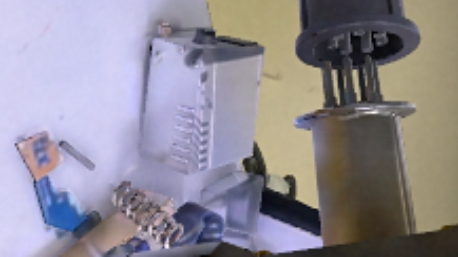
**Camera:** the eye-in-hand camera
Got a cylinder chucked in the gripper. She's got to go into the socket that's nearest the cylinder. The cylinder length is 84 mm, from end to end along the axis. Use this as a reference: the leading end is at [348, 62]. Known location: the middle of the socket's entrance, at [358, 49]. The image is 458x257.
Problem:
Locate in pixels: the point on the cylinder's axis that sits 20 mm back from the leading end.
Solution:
[358, 145]

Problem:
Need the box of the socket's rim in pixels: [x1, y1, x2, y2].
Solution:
[314, 31, 402, 64]

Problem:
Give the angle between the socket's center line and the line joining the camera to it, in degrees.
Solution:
69

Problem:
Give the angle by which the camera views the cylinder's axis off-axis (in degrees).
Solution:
76

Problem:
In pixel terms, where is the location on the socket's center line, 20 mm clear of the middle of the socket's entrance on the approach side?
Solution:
[367, 132]

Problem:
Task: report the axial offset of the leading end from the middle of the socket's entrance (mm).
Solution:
1.7

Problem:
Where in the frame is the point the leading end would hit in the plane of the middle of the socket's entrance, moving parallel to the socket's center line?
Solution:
[347, 55]

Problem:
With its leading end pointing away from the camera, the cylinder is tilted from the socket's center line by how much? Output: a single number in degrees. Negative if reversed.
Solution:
-6

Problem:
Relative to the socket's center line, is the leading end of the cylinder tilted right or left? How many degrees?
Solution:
1° left

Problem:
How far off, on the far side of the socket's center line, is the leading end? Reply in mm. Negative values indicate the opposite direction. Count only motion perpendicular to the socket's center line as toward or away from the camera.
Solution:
+3.6

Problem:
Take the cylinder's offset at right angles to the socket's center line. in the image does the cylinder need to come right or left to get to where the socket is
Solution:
right

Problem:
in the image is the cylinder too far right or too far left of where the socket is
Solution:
too far left
